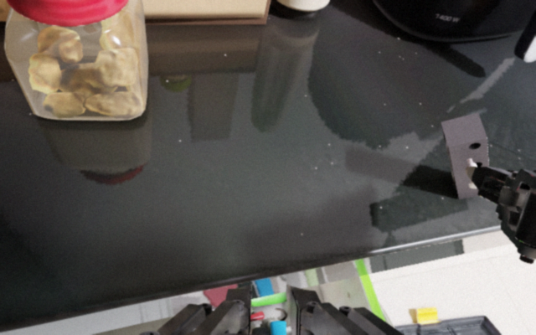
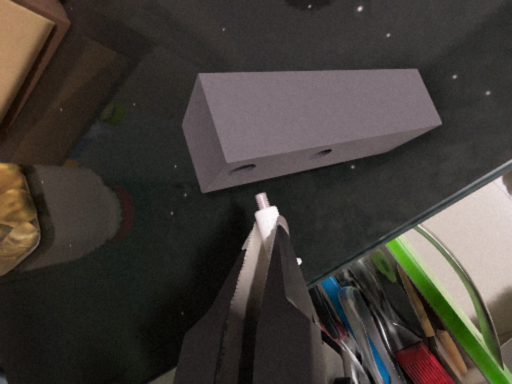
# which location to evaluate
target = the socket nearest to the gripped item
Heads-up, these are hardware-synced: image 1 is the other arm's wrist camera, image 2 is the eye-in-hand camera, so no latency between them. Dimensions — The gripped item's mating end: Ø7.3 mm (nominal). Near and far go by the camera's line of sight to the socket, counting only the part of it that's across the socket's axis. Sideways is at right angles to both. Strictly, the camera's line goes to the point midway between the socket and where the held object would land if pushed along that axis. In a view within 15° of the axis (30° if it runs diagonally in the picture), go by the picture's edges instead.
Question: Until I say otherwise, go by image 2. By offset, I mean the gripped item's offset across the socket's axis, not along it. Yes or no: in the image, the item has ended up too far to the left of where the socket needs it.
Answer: No
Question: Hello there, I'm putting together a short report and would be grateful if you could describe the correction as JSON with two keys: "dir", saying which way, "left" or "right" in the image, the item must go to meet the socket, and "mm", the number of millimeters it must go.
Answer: {"dir": "left", "mm": 2.9}
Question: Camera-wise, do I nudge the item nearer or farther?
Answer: nearer
